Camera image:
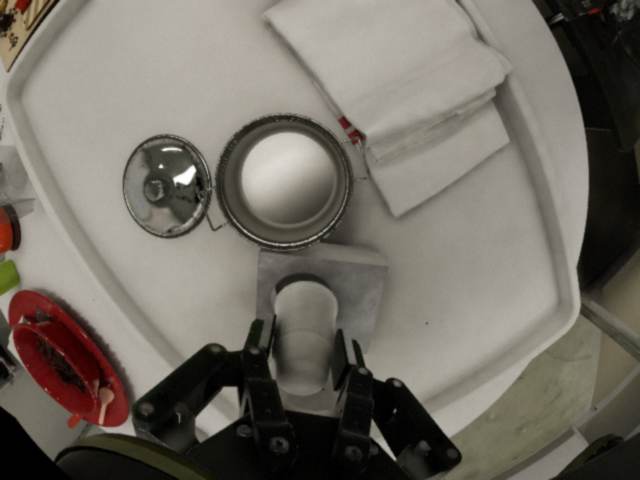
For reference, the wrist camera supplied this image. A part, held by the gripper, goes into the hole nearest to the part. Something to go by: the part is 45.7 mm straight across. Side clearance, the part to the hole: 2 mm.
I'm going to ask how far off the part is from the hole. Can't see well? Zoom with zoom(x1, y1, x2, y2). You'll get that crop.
zoom(220, 210, 420, 410)
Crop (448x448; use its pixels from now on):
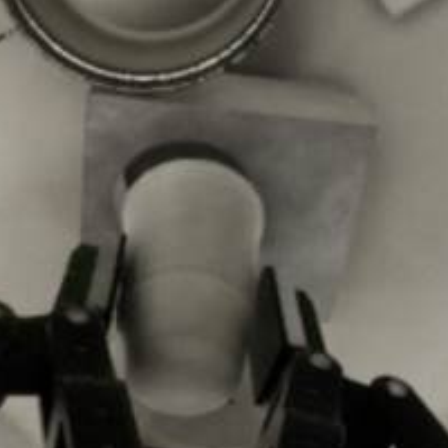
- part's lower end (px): (193, 218)
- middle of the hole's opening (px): (184, 205)
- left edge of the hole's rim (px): (113, 199)
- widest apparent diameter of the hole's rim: 142 px
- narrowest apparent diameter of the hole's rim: 123 px
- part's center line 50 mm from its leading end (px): (188, 327)
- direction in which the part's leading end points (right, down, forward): [-0.01, -0.38, 0.92]
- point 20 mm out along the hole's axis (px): (182, 235)
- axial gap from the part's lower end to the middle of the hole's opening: 16.5 mm
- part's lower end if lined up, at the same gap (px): (182, 229)
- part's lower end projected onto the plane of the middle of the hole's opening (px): (194, 194)

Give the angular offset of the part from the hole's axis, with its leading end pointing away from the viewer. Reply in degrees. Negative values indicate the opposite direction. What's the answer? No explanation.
-5

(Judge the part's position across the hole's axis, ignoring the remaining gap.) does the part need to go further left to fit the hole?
yes

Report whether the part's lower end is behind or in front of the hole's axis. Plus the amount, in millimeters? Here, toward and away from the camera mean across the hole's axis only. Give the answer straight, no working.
in front, 4.6 mm
